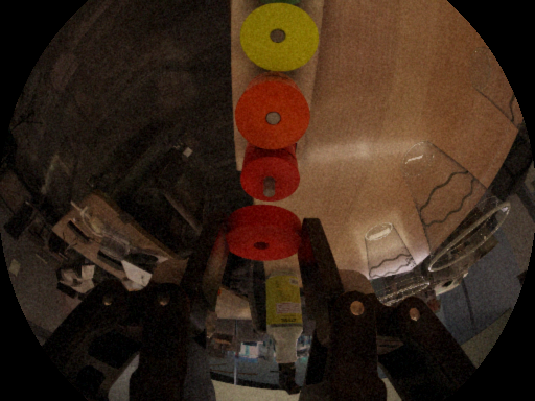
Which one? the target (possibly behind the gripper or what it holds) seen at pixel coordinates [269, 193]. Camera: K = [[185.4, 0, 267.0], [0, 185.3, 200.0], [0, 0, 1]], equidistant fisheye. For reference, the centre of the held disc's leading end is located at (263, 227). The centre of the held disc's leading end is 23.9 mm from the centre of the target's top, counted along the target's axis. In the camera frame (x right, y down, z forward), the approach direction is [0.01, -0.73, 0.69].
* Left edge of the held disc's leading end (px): (226, 226)
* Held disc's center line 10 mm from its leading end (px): (262, 245)
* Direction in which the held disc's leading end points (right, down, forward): [0.02, -0.76, 0.65]
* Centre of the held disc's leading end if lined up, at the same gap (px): (269, 227)
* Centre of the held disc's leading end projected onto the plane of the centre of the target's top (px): (264, 193)
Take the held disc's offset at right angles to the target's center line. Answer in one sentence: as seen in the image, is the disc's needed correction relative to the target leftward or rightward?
Its needed correction is rightward.
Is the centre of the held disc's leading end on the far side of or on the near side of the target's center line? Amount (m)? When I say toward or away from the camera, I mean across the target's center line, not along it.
0.0000 m
